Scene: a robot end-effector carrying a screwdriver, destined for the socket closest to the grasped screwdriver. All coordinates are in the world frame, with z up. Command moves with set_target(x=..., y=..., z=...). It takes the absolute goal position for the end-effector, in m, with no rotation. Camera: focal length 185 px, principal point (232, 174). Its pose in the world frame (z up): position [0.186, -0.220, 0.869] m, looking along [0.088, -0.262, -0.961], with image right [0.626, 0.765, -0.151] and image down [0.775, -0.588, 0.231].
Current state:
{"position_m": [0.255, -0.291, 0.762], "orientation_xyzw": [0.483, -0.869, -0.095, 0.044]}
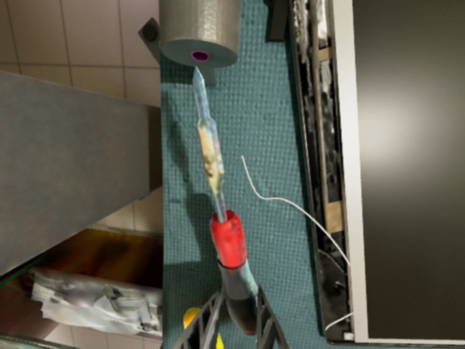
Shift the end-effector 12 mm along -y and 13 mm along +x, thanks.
set_target(x=0.268, y=-0.303, z=0.762)
